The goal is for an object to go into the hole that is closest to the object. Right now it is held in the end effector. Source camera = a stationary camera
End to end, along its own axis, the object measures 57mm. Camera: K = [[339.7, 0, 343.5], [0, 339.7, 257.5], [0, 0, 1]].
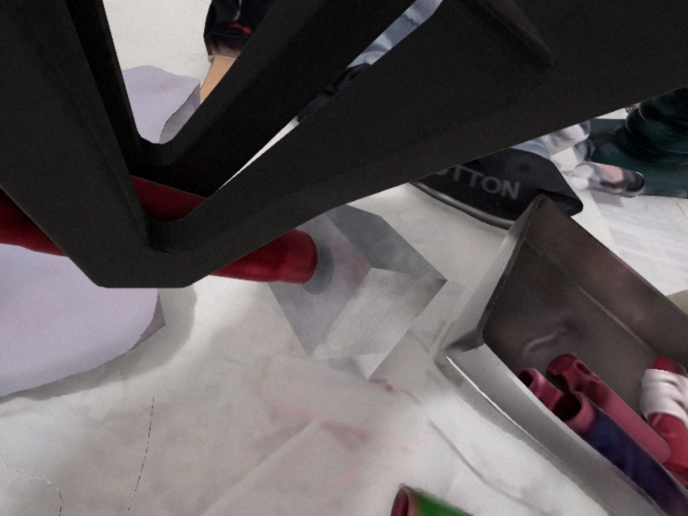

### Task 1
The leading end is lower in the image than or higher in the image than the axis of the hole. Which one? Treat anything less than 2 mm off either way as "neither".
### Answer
neither

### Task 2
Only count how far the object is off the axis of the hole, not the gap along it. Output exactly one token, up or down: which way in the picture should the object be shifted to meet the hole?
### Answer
down

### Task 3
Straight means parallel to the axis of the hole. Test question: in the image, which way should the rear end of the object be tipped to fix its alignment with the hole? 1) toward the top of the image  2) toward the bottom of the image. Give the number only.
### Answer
2

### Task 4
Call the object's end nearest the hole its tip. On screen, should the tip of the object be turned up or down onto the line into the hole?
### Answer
up

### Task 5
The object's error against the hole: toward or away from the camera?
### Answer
Toward
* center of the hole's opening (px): (313, 264)
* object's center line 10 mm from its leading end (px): (266, 249)
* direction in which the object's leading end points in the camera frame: [0.65, 0.16, 0.74]
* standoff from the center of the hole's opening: 6.2 mm
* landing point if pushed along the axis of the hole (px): (318, 260)
